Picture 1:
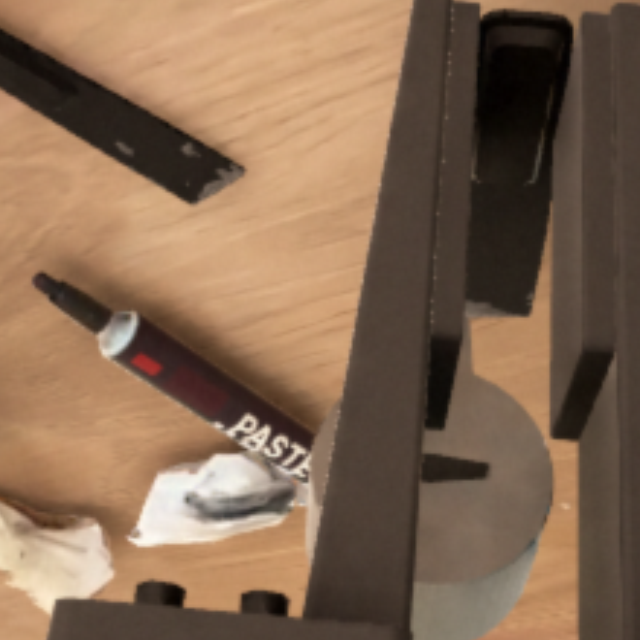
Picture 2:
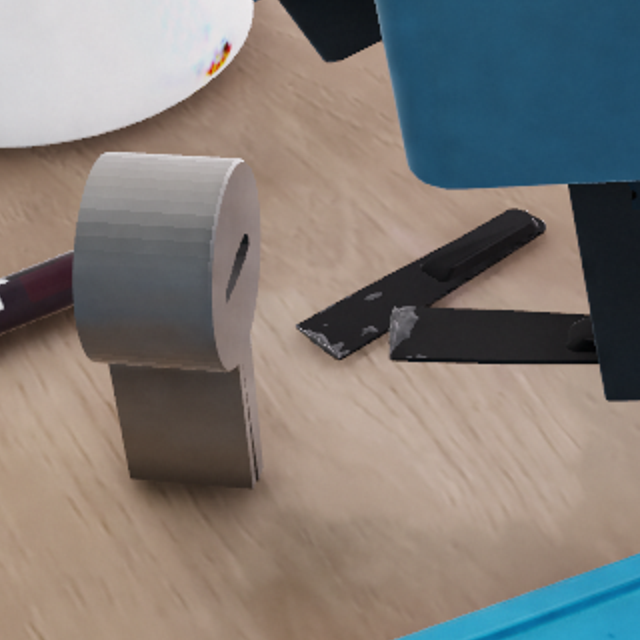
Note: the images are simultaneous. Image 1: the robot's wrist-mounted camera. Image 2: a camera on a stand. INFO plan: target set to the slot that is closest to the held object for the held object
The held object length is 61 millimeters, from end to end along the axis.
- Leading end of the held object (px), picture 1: x=476, y=317
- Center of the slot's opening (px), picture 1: x=432, y=468
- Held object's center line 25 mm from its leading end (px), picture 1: x=495, y=214
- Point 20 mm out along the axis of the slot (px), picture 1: x=444, y=399
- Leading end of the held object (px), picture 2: x=386, y=332
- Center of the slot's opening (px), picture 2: x=237, y=265
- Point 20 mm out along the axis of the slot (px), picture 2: x=349, y=273
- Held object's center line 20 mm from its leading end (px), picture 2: x=501, y=334
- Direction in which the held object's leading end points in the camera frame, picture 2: [-0.97, -0.02, 0.26]
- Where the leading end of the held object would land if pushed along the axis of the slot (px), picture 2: x=237, y=321
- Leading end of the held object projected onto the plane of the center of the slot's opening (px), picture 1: x=457, y=414
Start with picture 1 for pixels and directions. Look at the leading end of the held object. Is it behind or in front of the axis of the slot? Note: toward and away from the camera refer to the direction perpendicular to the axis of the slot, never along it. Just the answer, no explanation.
Behind
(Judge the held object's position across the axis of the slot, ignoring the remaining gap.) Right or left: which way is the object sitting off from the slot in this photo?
right
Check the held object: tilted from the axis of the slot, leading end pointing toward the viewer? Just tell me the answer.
No
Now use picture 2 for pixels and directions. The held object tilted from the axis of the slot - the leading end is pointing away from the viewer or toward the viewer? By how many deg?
1° away
